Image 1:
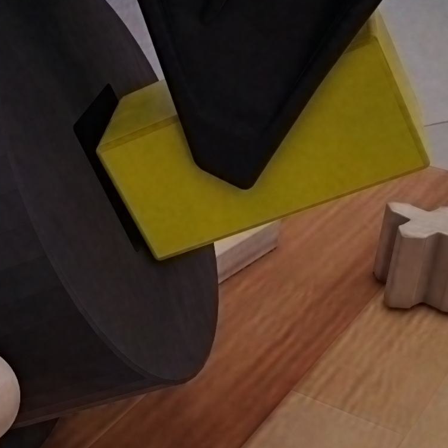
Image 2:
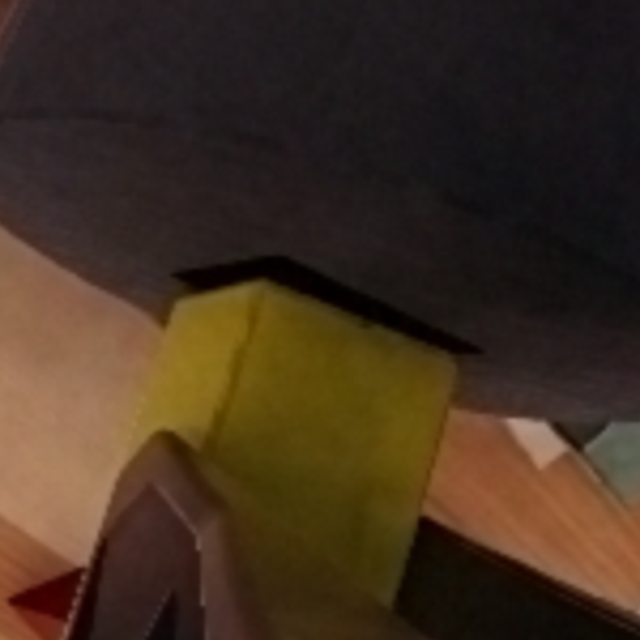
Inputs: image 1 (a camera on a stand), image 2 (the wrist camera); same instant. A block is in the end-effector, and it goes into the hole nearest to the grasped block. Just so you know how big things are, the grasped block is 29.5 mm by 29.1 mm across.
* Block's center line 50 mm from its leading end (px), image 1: (353, 93)

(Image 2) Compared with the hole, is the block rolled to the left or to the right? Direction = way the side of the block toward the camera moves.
Left

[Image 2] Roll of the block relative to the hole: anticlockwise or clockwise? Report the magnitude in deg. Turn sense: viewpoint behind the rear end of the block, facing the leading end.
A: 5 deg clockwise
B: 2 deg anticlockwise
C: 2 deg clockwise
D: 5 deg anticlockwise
D
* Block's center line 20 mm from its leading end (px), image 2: (267, 473)
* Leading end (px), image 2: (312, 325)

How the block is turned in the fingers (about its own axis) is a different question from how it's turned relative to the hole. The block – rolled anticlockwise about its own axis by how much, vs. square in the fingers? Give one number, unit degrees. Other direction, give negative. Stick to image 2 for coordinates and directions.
1
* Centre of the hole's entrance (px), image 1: (122, 164)

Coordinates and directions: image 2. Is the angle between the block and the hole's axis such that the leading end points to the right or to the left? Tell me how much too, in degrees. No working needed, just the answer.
Left, 1 deg

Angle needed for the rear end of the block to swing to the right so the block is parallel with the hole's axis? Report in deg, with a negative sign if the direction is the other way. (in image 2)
-1
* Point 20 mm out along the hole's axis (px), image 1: (204, 133)
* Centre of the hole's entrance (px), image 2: (319, 313)
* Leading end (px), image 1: (136, 177)
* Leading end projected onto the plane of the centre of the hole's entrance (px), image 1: (133, 178)
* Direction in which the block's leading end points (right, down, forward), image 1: [-0.85, 0.32, 0.42]
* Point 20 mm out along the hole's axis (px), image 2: (269, 466)

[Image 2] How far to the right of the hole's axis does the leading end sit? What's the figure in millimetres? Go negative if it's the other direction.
-0.3
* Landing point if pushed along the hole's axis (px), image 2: (314, 320)
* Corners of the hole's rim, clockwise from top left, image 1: (109, 81), (165, 196), (137, 254), (71, 127)
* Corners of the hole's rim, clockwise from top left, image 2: (166, 274), (280, 254), (489, 352), (347, 354)

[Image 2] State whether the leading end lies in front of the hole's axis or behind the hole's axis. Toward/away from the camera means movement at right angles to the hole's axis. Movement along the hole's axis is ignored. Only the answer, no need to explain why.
Behind

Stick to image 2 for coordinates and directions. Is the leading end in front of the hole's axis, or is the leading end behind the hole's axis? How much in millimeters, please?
Behind, 5.2 mm

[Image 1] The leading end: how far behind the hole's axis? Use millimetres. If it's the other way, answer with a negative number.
3.4
